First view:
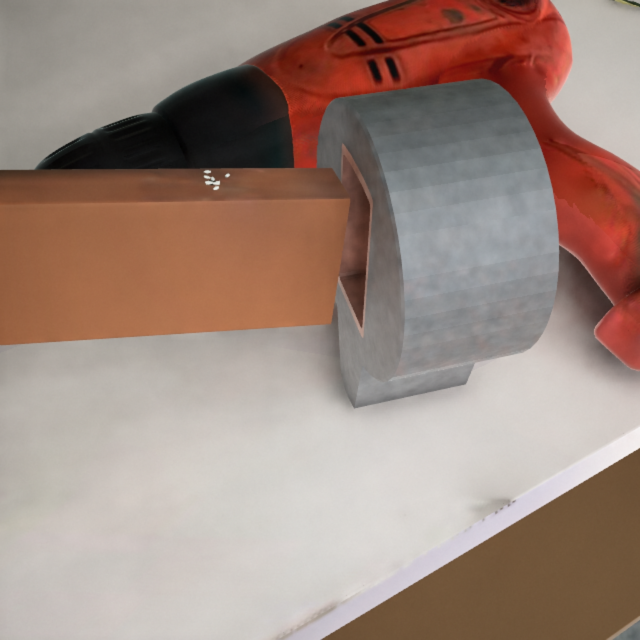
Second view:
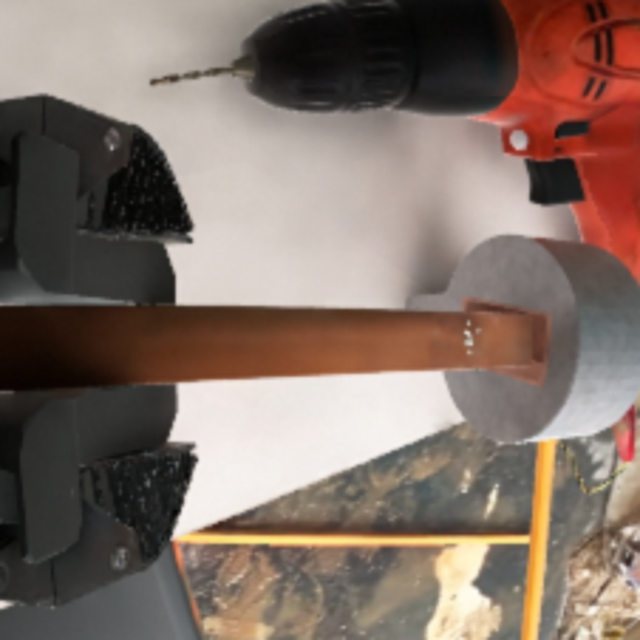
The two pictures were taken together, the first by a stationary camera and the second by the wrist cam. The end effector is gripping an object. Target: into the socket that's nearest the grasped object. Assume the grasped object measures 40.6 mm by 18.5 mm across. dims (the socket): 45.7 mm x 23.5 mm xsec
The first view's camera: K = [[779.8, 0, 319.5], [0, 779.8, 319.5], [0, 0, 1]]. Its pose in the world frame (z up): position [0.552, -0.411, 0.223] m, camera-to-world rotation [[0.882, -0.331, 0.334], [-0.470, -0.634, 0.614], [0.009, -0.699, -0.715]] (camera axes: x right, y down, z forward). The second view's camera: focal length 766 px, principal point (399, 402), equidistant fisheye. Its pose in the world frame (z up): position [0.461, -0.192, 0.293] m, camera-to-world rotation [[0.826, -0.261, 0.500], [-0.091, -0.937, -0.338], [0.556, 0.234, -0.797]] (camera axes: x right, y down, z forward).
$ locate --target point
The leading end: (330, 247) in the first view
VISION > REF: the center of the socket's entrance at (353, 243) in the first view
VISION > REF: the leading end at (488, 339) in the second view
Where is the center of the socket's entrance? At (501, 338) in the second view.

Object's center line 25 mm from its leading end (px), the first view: (241, 250)
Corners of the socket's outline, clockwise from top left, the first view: (343, 150), (370, 202), (362, 330), (338, 276)
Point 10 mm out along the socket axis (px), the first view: (318, 249)
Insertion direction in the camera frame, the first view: [0.96, -0.19, 0.19]
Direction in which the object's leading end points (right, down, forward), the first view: [0.96, -0.06, 0.28]
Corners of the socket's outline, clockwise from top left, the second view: (466, 299), (548, 316), (540, 382), (460, 358)
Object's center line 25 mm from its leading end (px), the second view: (441, 339)
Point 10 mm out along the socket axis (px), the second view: (481, 338)
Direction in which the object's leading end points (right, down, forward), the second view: [0.73, -0.06, 0.68]
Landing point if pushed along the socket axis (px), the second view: (501, 339)
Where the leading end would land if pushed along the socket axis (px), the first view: (353, 243)

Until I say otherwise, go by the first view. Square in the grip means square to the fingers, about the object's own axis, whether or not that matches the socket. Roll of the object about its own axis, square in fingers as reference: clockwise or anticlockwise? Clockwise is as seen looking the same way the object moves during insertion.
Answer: Clockwise

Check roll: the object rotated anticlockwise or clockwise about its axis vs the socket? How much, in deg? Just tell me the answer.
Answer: 7.9° anticlockwise

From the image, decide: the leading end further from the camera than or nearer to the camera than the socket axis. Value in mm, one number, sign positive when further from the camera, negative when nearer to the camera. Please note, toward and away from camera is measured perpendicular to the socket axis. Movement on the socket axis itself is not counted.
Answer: 0

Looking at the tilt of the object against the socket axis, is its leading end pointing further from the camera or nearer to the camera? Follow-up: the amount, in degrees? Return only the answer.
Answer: 4.6° further
